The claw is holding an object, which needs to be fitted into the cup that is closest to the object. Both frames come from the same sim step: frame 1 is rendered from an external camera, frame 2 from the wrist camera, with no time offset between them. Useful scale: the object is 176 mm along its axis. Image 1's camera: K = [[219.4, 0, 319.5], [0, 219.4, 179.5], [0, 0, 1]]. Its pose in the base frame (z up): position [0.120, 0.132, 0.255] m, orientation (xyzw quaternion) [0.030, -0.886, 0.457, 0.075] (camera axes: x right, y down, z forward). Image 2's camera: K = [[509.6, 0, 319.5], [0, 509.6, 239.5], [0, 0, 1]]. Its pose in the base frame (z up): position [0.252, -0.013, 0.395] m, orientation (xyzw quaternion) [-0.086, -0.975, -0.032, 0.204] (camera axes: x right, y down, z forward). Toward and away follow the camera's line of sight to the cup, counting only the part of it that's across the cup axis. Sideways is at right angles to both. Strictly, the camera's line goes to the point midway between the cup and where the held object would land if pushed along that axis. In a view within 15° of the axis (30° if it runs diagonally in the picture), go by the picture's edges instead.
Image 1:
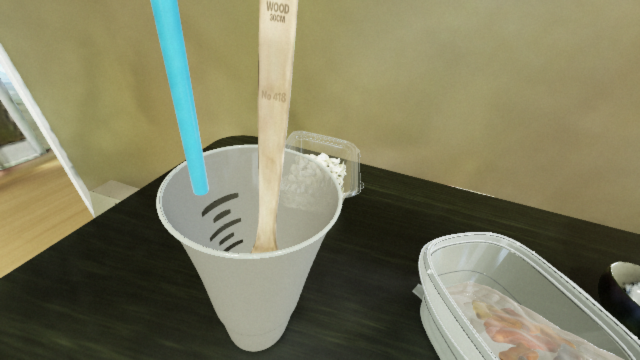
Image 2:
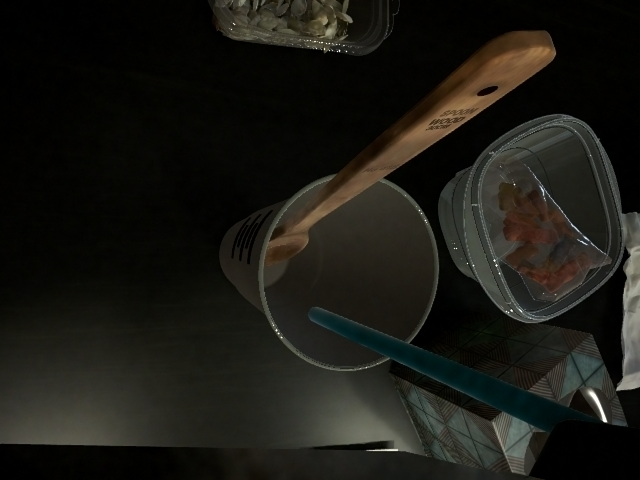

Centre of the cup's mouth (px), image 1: (258, 183)
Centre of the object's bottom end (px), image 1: (201, 191)
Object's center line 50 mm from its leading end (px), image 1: (181, 90)
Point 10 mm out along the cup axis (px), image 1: (258, 169)
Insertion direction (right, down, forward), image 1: [-0.16, 0.80, 0.57]
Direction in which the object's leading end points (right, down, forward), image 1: [-0.17, 0.79, 0.58]
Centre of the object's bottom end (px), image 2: (314, 313)
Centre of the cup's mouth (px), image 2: (356, 272)
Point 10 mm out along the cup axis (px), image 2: (366, 274)
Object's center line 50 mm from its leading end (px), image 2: (367, 337)
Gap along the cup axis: 1.8 mm
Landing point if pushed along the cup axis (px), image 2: (313, 313)
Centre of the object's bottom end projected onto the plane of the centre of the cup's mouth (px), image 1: (202, 194)

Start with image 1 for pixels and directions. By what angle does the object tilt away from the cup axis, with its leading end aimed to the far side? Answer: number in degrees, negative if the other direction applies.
1

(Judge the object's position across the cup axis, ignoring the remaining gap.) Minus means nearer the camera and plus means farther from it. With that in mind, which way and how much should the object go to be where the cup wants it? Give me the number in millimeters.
+4.8 mm

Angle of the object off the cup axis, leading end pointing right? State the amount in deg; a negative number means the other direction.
0
